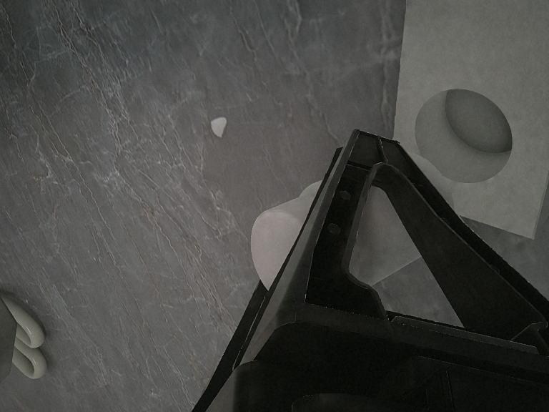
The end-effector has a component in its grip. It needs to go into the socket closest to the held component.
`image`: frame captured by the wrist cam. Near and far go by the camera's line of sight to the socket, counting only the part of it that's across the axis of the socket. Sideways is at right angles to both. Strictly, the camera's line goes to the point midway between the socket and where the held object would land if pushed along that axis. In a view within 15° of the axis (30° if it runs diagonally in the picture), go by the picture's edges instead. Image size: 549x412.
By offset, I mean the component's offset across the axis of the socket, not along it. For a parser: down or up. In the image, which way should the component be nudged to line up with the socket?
up
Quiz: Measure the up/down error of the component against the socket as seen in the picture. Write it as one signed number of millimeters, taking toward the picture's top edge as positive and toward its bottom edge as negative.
-3.0 mm
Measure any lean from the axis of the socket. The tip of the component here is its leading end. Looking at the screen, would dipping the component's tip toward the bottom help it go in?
No
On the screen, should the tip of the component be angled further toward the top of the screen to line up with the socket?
Yes
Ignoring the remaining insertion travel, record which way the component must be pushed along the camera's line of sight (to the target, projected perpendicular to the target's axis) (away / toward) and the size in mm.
Toward, 4.0 mm
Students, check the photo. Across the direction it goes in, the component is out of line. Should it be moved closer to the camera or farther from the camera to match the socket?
Closer
